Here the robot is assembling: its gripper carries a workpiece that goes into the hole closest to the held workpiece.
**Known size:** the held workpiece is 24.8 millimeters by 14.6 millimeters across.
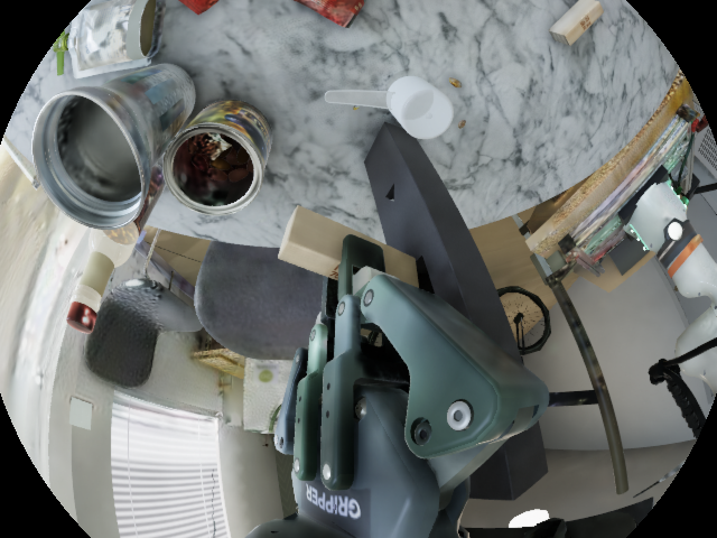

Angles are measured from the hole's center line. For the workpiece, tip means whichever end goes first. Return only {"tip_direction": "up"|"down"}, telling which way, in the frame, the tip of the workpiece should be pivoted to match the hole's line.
{"tip_direction": "up"}
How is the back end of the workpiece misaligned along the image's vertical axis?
Tilted up
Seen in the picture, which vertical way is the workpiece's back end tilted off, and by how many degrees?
Up, 13°
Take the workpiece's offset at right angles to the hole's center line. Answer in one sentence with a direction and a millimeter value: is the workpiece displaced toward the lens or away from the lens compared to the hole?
It is displaced 4.3 mm away from the lens.
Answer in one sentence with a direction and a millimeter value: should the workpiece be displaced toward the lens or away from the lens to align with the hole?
It should be displaced 4.3 mm toward the lens.
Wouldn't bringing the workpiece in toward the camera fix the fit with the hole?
Yes
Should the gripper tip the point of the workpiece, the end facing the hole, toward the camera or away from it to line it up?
Toward the camera
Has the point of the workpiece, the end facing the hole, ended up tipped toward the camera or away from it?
Away from it
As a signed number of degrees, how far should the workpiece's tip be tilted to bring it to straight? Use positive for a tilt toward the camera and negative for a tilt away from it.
+2°
